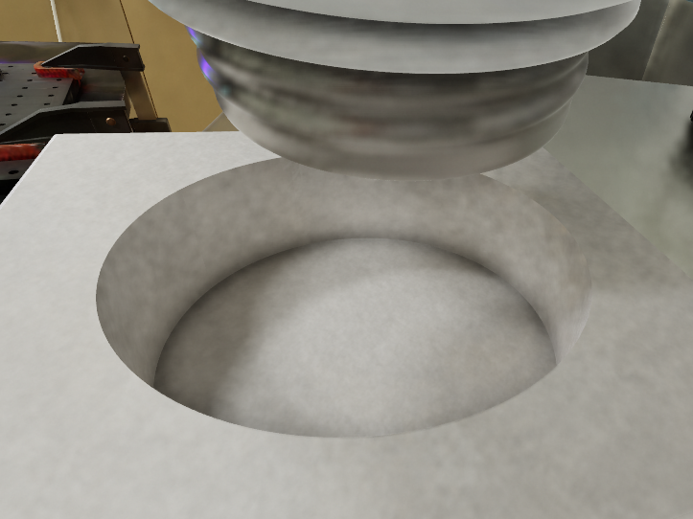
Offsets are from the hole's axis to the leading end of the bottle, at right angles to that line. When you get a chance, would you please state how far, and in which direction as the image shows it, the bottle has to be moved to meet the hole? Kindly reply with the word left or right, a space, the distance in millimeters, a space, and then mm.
left 6 mm
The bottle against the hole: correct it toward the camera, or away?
toward the camera
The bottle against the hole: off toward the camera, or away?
away
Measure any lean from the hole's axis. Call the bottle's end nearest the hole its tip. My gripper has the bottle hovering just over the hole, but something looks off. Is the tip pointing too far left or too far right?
Too far right.
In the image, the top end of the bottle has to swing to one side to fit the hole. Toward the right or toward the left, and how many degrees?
Toward the right, 2°
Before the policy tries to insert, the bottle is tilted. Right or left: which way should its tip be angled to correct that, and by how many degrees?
Left, 2 degrees
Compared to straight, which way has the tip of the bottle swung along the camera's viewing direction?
Away from the camera
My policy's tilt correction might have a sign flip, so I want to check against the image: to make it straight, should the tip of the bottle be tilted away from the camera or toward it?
The tip should be tilted toward the camera.
